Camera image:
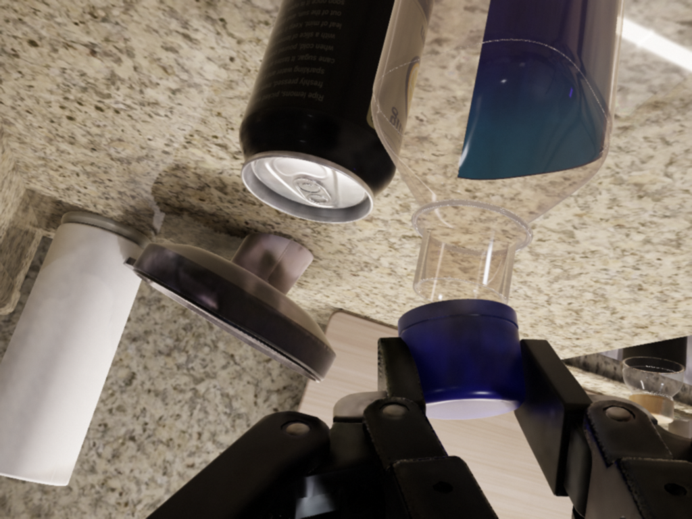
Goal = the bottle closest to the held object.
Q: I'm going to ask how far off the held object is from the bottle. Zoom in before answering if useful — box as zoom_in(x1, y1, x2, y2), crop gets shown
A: zoom_in(340, 210, 540, 410)
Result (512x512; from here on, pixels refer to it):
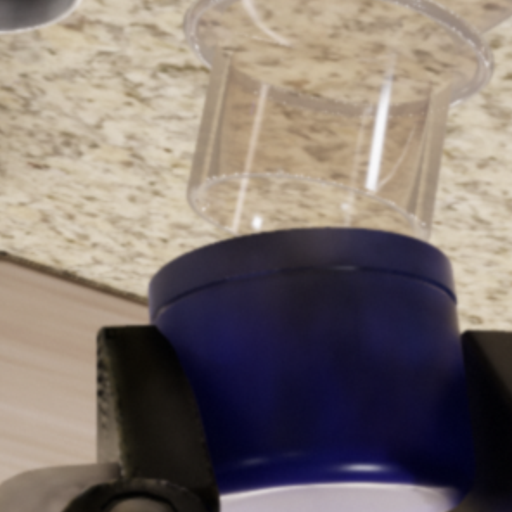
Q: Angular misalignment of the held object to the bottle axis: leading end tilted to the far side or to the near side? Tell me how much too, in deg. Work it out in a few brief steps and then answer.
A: If it were straight, the held object would be seen about 73° from end-on
It's seen about 71° from end-on
Its back end leans 73 - 71 = 2° to the near side, so its leading end points to the far side
Answer: Far side, 2 degrees
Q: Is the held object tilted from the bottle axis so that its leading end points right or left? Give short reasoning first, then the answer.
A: Leading end at (298, 280)
20 mm back along its center line: (316, 475)
If it were straight, that would be at (264, 473)
The difference has a component of 51.7 px right
At about 10.49 px/mm, that's 51.7 / 10.49 = 4.9 mm
Its back end leans asin(4.9 / 20) = 14° that way, so its leading end points left
Answer: Left
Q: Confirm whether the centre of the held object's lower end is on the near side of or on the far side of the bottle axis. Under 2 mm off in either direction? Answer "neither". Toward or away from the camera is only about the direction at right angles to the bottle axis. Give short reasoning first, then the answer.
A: Leading end at (298, 280), bottle at (306, 217)
Gap along the axis ≈ 6.9 mm
Pushed straight on, it lands at (309, 217)
Its miss has a component of 0.6 px to the near side
Scale that way ≈ 3.17 px/mm
Offset = 0.6 / 3.17 = 0.2 mm
Answer: neither
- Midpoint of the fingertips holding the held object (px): (300, 414)
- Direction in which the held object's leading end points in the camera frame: [-0.02, -0.91, 0.42]
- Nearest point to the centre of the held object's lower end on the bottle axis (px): (295, 280)
